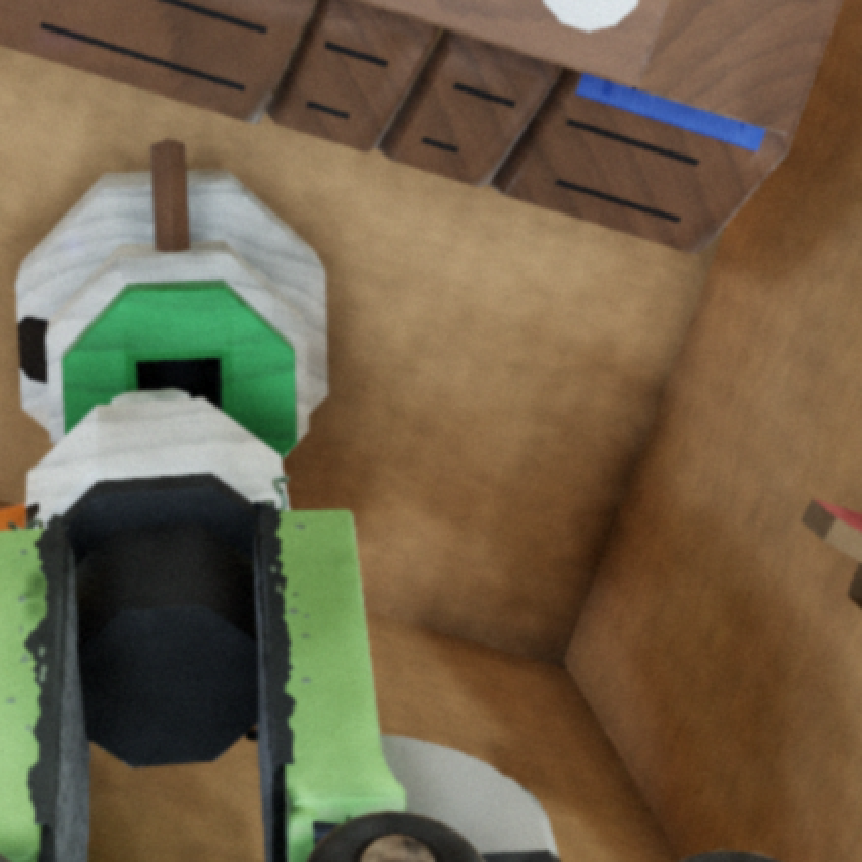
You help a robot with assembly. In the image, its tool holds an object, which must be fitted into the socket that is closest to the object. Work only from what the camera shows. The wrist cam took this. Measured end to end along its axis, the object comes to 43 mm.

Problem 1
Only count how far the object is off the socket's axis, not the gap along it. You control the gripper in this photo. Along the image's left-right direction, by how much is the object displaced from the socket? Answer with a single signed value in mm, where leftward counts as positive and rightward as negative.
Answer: +3 mm
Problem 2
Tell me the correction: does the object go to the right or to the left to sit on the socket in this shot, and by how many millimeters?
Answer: To the right, 3 millimeters
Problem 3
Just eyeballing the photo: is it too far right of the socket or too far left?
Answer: It's too far left.
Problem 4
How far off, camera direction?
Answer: 1 mm too close to the camera.
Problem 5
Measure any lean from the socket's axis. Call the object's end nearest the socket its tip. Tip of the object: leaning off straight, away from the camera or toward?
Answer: Toward
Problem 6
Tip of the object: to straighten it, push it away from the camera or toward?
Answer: Away
